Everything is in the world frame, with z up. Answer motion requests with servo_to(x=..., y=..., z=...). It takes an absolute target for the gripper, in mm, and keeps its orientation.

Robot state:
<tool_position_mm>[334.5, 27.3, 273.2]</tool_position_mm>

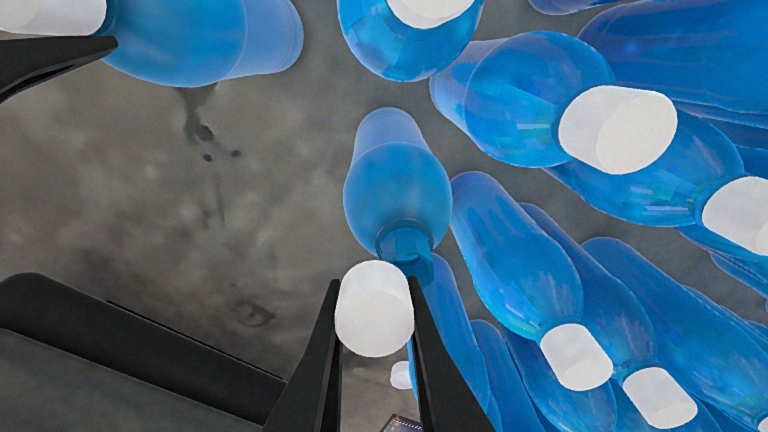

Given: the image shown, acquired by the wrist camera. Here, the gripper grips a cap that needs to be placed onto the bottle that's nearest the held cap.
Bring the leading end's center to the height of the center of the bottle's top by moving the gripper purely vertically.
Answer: servo_to(x=334.5, y=27.3, z=263.7)
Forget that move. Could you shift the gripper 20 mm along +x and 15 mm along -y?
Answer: servo_to(x=354.5, y=12.3, z=273.2)
